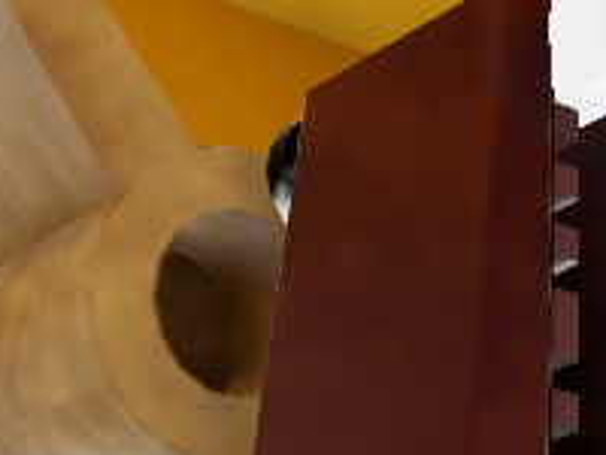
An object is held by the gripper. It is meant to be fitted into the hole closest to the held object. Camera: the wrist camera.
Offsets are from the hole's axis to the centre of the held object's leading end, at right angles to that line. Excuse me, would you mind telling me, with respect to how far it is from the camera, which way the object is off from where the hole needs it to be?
Too far from the camera

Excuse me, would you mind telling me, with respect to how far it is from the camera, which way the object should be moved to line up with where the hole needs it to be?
Nearer the camera

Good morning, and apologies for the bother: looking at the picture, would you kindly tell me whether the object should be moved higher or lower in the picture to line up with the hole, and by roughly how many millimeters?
Lower, by 5.5 mm

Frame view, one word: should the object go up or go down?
down

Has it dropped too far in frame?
No

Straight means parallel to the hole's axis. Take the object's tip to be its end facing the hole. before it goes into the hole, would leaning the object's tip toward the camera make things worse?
yes

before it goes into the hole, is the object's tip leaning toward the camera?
yes
